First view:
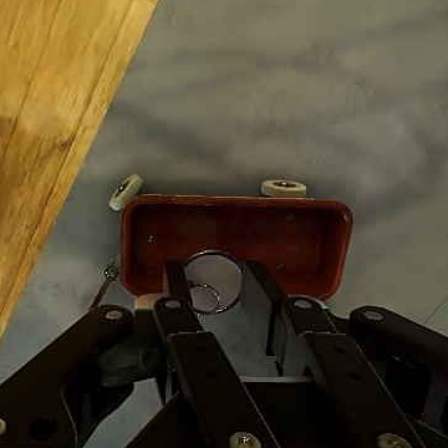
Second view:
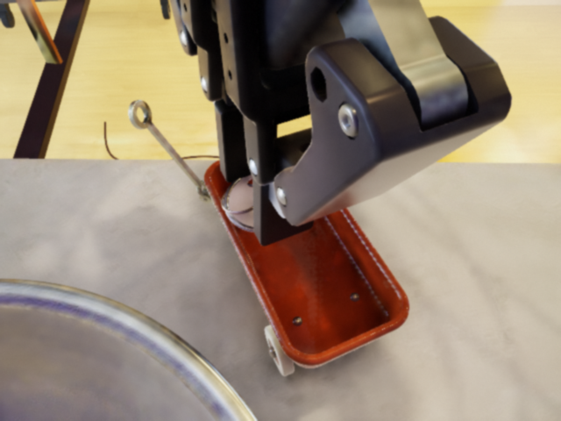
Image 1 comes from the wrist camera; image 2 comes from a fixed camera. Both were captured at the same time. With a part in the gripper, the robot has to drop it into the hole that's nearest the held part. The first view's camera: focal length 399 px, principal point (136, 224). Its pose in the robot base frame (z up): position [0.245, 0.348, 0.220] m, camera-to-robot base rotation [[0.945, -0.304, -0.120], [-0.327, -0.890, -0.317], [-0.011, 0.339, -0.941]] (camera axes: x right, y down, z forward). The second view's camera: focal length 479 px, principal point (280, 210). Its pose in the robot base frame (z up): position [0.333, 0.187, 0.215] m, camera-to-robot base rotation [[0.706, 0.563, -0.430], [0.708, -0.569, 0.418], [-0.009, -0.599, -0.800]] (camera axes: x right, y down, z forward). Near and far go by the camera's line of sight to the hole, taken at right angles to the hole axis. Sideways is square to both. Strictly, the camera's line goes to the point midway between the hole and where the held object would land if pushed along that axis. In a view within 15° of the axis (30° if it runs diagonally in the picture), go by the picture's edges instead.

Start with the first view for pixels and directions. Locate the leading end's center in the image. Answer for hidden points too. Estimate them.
(207, 281)
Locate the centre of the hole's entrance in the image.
(234, 252)
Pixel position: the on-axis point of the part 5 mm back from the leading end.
(209, 288)
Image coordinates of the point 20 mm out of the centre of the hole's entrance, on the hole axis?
(245, 273)
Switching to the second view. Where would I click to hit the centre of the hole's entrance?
(297, 232)
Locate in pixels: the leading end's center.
(262, 200)
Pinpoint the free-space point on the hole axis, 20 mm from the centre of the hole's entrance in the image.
(298, 201)
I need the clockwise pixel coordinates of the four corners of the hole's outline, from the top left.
(205, 168), (295, 138), (411, 311), (299, 363)
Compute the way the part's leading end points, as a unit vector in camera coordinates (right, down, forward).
[0.04, 0.57, 0.82]
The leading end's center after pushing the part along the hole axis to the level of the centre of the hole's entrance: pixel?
(263, 216)
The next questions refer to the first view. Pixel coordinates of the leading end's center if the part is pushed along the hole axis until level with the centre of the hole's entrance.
(203, 270)
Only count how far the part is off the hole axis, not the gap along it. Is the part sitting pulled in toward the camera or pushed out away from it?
Pushed out away from the camera, 2.8 mm.
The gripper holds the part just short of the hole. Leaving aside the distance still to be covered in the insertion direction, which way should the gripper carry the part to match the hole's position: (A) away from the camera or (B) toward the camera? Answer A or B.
B
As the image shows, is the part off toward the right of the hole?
No
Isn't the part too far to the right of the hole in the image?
No
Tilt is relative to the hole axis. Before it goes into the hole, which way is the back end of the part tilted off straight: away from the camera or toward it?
The back end is tilted 2.4° away from the camera.
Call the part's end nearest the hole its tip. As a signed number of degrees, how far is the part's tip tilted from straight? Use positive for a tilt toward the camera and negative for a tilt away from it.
+2.4°
